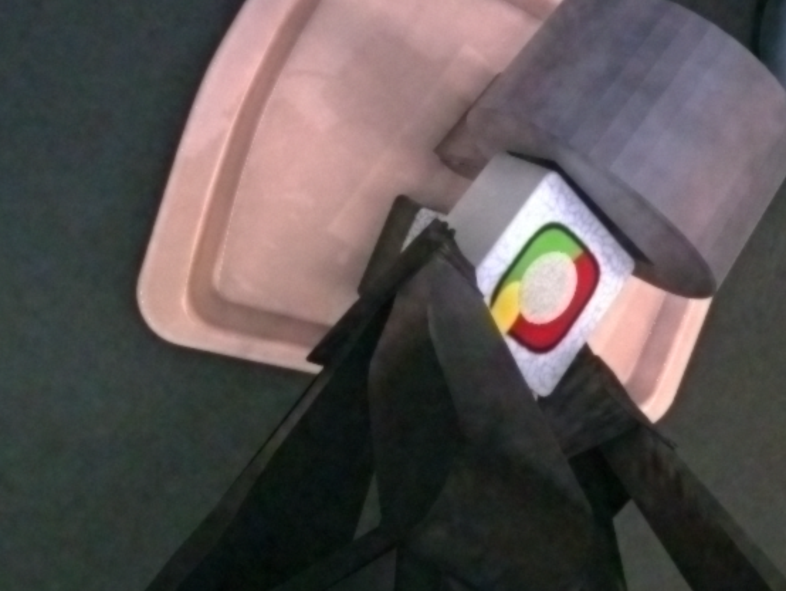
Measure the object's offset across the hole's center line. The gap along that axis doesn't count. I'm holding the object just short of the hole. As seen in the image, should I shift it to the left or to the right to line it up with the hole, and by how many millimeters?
To the right, 2 mm

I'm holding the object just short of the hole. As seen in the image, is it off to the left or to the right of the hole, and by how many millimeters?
To the left, 2 mm

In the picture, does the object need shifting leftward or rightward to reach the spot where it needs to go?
It needs shifting rightward.
